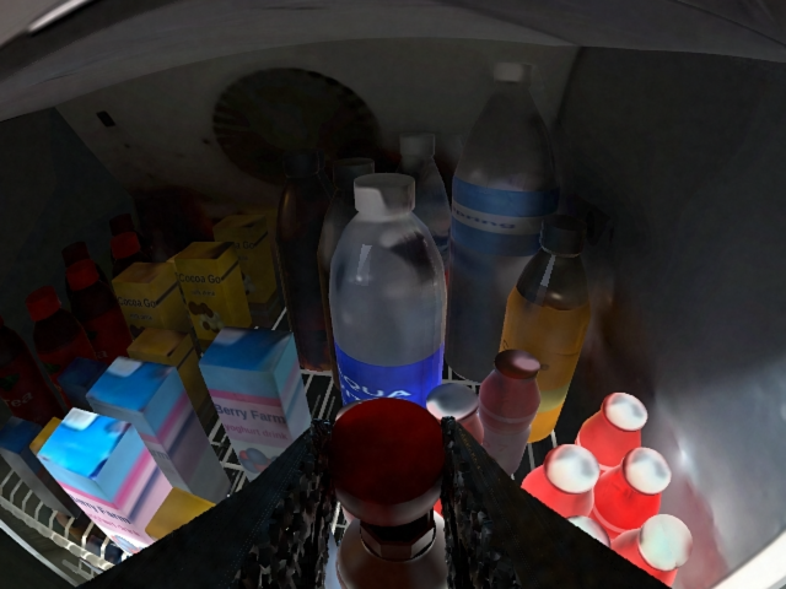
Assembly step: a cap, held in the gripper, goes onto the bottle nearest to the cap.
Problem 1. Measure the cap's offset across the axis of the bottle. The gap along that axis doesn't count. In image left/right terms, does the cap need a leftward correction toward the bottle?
No
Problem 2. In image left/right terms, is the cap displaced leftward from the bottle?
Yes
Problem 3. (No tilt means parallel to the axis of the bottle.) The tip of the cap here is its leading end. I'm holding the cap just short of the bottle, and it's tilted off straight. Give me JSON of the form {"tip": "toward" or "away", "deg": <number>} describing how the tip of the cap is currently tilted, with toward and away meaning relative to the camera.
{"tip": "away", "deg": 12}
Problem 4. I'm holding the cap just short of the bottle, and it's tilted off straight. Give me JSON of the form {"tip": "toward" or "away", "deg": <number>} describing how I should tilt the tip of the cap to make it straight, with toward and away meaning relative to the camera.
{"tip": "toward", "deg": 12}
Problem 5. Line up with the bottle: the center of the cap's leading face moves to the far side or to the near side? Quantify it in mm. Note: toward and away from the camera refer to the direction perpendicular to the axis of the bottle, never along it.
far side, 1.9 mm
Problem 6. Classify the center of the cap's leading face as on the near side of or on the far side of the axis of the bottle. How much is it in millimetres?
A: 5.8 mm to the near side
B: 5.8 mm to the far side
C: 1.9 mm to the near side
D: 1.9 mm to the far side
C
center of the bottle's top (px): (397, 513)
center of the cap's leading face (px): (388, 471)
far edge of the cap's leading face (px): (386, 421)
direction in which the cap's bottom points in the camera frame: [0.01, 0.74, 0.68]
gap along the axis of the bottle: 27.8 mm
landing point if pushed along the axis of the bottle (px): (390, 518)
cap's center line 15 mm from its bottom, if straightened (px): (386, 436)
